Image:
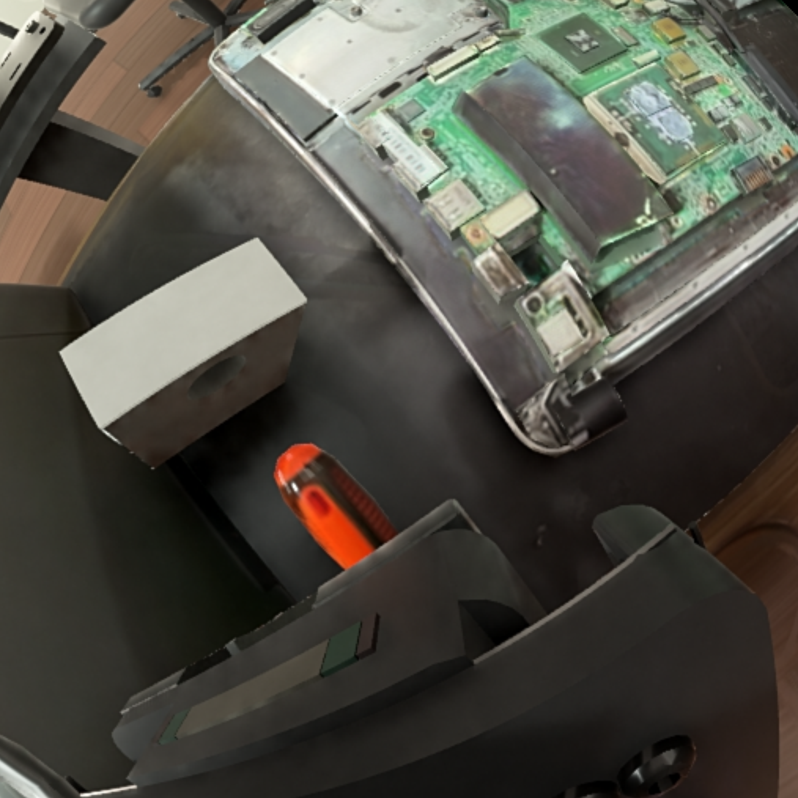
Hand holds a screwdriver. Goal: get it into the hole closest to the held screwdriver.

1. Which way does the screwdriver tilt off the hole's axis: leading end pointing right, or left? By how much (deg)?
left, 5 degrees
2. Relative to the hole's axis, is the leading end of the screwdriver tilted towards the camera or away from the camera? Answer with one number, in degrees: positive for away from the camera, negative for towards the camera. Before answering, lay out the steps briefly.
If it were straight, the screwdriver would be seen about 84° from end-on
It's seen about 90° from end-on
Its tail end leans 90 - 84 = 6° away from the camera, so its leading end points towards the camera
=> -6
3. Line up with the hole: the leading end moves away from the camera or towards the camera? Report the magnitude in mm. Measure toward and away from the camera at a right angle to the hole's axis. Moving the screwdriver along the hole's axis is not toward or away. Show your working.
Leading end at (285, 451), hole at (216, 377)
Gap along the axis ≈ 29.5 mm
Pushed straight in, it lands at (225, 365)
Its miss has a component of 5.0 px towards the camera
Scale that way ≈ 1.17 px/mm
Offset = 5.0 / 1.17 = 4.3 mm
=> away, 4.3 mm
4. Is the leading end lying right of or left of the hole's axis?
right
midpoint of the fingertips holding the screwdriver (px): (400, 568)
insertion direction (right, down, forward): [-0.59, -0.81, 0.03]
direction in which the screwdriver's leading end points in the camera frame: [-0.65, -0.76, -0.09]
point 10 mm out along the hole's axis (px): (235, 405)
